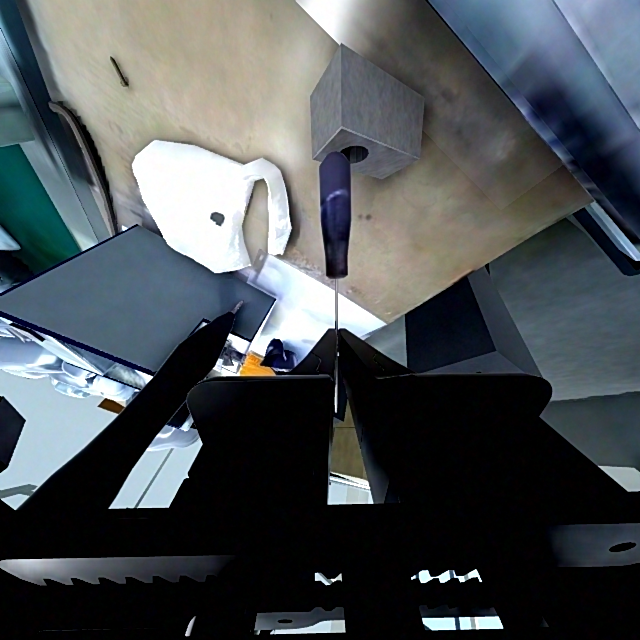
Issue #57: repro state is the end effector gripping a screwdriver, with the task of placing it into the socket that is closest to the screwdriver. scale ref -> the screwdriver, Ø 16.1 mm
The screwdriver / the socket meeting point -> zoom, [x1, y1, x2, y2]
[170, 60, 430, 320]
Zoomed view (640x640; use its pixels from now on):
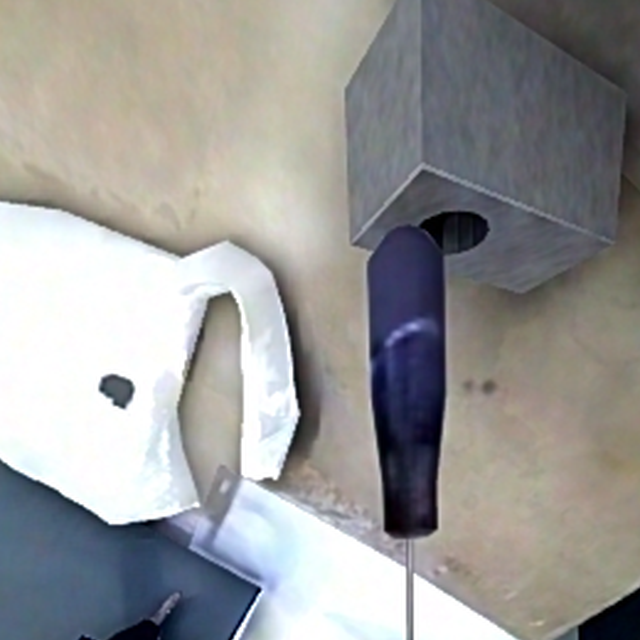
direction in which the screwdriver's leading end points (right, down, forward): [-0.03, -0.99, -0.16]
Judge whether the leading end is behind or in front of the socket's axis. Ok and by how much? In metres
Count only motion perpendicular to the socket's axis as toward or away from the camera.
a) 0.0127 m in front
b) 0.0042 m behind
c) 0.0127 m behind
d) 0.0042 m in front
a
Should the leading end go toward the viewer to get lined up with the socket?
no
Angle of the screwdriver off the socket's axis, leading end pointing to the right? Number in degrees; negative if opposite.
0
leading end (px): (405, 241)
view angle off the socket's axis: 64°
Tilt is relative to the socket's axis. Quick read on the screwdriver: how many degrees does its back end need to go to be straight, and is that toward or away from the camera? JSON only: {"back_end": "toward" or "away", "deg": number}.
{"back_end": "away", "deg": 4}
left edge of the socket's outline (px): (411, 238)
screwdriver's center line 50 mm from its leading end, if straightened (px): (408, 504)
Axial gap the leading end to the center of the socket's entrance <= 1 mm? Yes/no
no
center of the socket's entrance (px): (450, 234)
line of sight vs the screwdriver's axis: 60°
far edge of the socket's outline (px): (448, 255)
